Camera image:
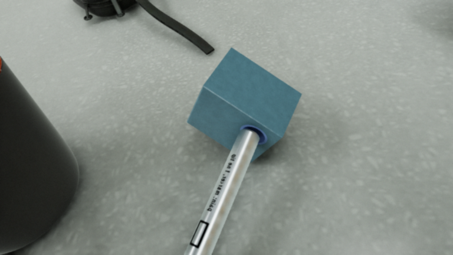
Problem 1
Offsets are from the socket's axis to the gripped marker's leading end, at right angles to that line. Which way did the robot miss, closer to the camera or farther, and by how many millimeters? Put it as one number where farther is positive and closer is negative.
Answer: -2.7 mm
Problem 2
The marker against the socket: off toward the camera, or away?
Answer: toward the camera
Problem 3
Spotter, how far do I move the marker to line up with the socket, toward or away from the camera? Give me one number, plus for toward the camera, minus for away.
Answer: -2.7 mm
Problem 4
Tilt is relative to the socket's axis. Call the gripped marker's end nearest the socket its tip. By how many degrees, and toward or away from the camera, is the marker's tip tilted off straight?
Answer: 10 degrees, toward the camera.
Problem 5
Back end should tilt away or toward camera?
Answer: toward
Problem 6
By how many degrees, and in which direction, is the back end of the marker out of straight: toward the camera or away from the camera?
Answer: 10°, away from the camera
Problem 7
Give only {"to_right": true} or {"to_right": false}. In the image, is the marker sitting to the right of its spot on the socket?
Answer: {"to_right": false}
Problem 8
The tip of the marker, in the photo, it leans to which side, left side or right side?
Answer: left
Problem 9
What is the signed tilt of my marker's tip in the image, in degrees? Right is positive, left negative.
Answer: -4°
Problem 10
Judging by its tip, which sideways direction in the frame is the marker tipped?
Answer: Left
